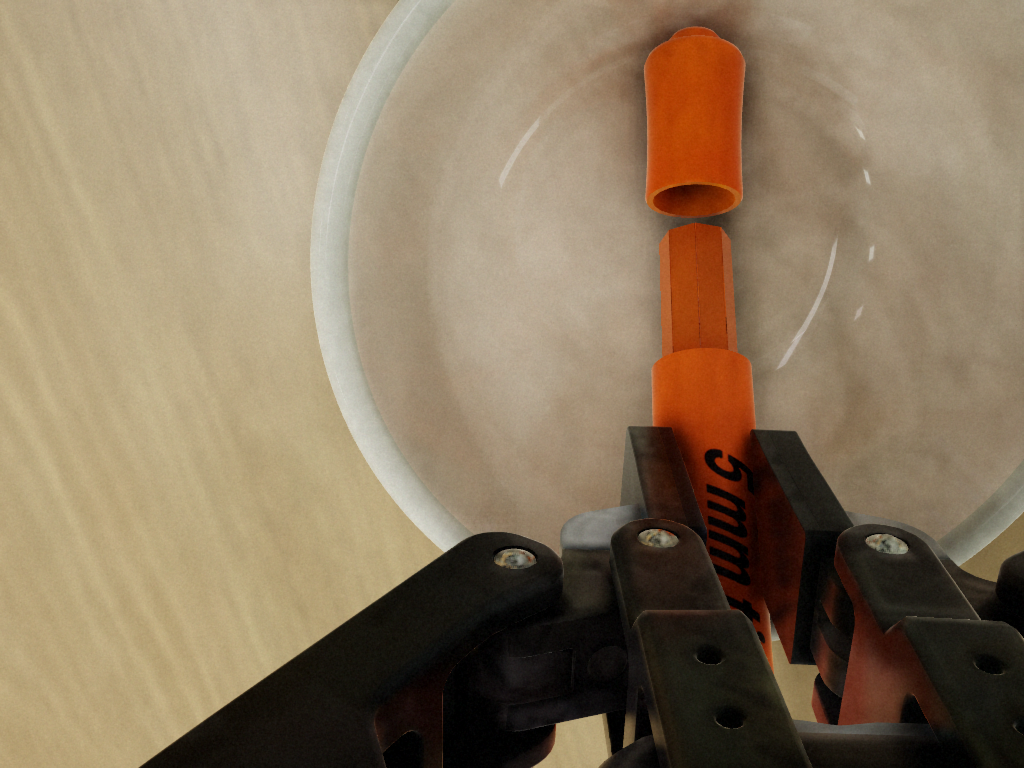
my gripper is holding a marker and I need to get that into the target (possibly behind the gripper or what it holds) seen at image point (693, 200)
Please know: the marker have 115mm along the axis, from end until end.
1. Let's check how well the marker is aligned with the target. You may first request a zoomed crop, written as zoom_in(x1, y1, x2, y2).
zoom_in(550, 90, 910, 450)
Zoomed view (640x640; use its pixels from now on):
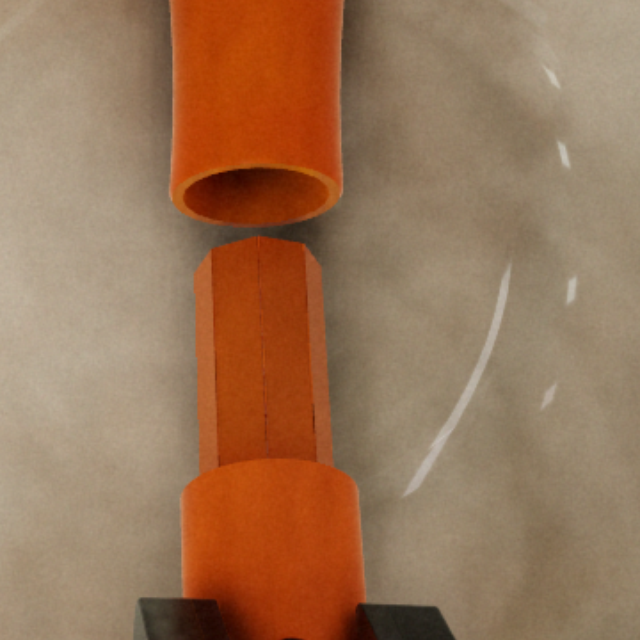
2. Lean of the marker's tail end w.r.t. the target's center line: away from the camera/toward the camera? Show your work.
If it were straight, the marker would be seen about 70° from end-on
It's seen about 58° from end-on
Its tail end leans 70 - 58 = 12° toward the camera, so its leading end points away from the camera
Final answer: toward
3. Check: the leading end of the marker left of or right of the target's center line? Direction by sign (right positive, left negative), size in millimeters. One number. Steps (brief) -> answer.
Leading end at [257, 270], target at [255, 196]
Gap along the axis ≈ 4.4 mm
Pushed straight in, it lands at [257, 232]
Its miss has a component of 1.8 px right
Scale that way ≈ 9.6 px/mm
Offset = 1.8 / 9.6 = 0.2 mm
Final answer: +0.2
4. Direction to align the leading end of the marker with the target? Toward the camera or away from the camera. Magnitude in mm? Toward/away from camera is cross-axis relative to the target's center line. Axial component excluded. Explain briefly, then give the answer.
Leading end at [257, 270], target at [255, 196]
Gap along the axis ≈ 4.4 mm
Pushed straight in, it lands at [257, 232]
Its miss has a component of 35.6 px away from the camera
Scale that way ≈ 3.56 px/mm
Offset = 35.6 / 3.56 = 10.0 mm
Final answer: toward, 10.0 mm
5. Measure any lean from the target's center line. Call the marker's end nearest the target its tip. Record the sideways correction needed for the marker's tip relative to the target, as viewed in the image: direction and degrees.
Right, 2°
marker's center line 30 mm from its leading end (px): [269, 523]
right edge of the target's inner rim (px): [330, 194]
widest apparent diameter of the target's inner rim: 146 px
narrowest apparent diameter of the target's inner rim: 55 px
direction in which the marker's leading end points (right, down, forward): [0.04, -0.91, 0.41]
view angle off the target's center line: 68°
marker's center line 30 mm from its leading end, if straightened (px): [255, 542]
